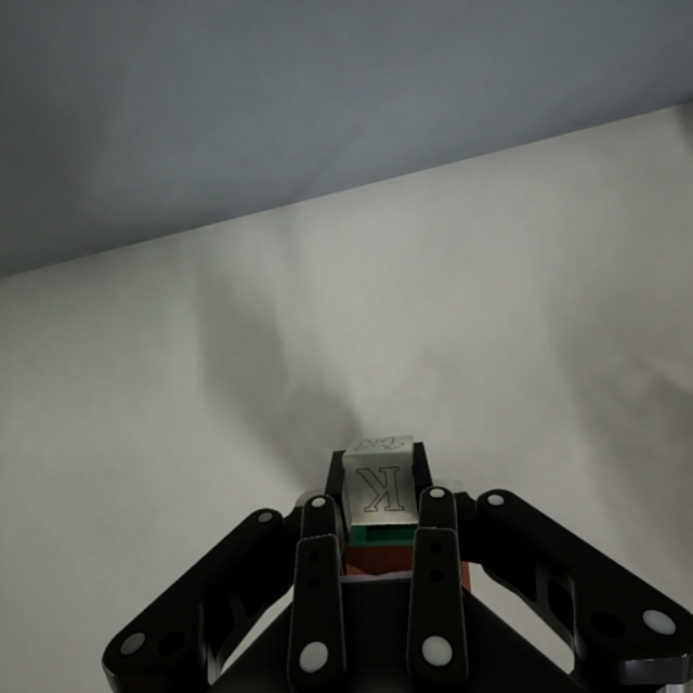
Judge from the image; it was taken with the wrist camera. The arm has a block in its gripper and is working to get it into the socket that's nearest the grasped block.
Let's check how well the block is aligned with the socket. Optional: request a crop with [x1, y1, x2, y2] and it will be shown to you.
[310, 420, 500, 610]
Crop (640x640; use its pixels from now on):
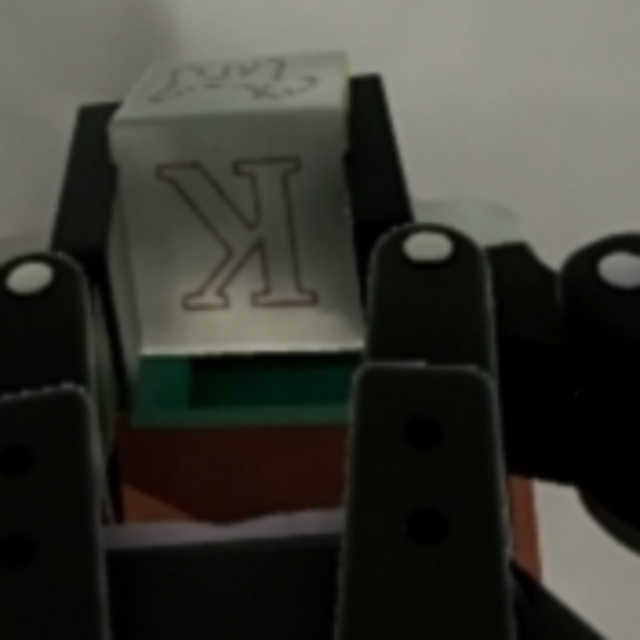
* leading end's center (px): (263, 302)
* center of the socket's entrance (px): (270, 331)
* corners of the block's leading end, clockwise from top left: (173, 262), (376, 253), (373, 352), (134, 358)
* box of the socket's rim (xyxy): [154, 263, 384, 409]
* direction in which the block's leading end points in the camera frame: [0.13, 0.99, -0.02]
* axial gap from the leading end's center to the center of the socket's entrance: 12 mm
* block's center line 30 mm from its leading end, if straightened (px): (235, 99)
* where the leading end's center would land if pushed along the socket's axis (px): (273, 379)

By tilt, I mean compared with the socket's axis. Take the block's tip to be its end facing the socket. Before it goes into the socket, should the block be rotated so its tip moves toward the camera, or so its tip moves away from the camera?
It should be rotated so its tip moves away from the camera.

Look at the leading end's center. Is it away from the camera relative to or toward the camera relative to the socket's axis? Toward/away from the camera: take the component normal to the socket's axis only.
toward

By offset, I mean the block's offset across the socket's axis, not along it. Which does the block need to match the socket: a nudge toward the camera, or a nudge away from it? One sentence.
It needs a nudge away from the camera.

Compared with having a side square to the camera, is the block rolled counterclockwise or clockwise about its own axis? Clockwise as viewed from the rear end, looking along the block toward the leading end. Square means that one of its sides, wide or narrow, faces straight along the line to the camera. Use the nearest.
clockwise
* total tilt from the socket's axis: 12°
